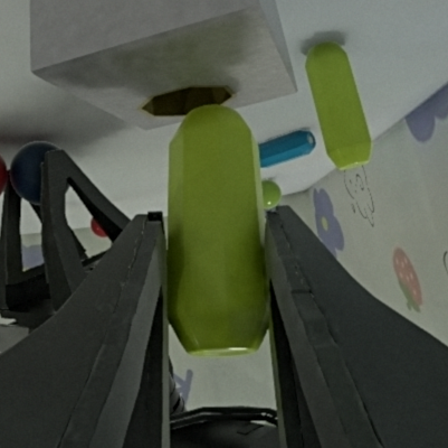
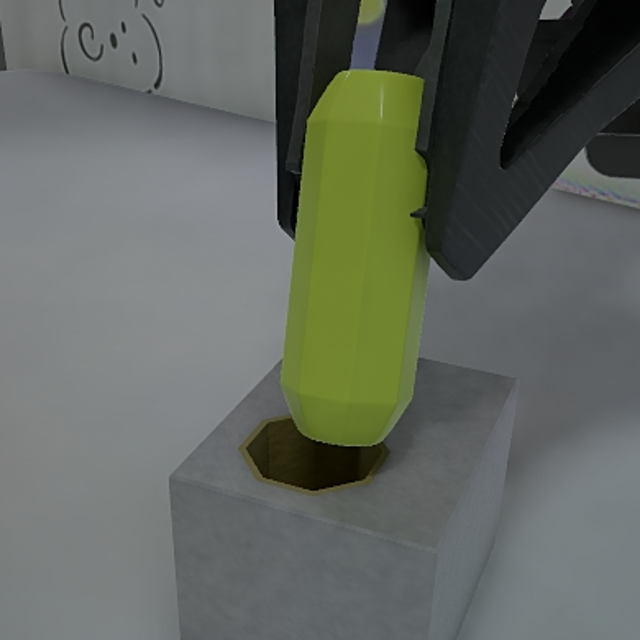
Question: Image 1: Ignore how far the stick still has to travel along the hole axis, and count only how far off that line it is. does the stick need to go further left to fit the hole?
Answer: yes
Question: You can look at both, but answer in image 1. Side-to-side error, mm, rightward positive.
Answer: 5 mm
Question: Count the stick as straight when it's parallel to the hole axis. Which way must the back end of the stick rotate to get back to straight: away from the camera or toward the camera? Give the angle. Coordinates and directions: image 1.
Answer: Away from the camera, 19°
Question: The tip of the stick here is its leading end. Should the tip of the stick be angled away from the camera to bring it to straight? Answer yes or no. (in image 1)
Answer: no
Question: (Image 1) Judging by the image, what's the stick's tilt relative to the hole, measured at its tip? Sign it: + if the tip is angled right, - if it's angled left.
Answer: 8°
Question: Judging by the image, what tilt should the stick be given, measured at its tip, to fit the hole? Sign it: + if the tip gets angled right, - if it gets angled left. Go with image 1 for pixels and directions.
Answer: -8°
